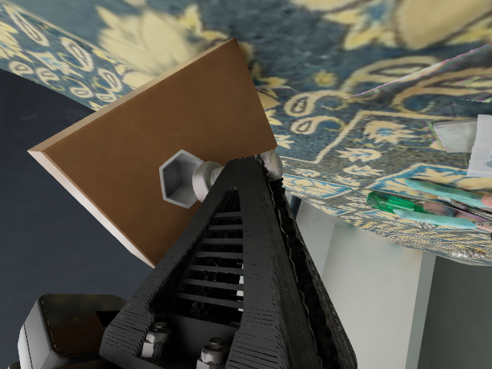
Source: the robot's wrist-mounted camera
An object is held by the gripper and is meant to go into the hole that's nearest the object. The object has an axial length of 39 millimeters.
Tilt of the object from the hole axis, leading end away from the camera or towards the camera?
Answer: towards

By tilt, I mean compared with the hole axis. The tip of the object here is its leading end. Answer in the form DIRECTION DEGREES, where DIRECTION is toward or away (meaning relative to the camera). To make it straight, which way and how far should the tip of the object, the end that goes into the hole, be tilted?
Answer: away 10.7

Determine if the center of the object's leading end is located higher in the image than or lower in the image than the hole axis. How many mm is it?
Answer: 1.5 mm lower

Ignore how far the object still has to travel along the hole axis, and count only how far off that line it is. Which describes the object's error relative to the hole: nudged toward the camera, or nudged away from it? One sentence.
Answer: It's nudged away from the camera.

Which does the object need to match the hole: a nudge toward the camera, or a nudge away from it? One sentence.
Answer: It needs a nudge toward the camera.

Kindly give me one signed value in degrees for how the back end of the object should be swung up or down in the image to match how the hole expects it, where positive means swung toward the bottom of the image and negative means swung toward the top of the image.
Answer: +20.9°

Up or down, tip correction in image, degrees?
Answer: Up 20.9°

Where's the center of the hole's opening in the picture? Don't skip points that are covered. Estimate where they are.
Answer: [185, 179]

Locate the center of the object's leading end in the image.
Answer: [205, 186]

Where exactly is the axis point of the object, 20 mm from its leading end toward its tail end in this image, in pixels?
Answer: [240, 175]

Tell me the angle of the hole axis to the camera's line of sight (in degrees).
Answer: 33.0

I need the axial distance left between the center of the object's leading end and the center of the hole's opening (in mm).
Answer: 16.8

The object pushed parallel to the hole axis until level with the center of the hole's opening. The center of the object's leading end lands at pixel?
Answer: [186, 182]

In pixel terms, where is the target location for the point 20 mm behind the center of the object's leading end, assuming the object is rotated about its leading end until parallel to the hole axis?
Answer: [234, 190]

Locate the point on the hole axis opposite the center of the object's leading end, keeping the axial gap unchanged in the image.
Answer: [204, 182]
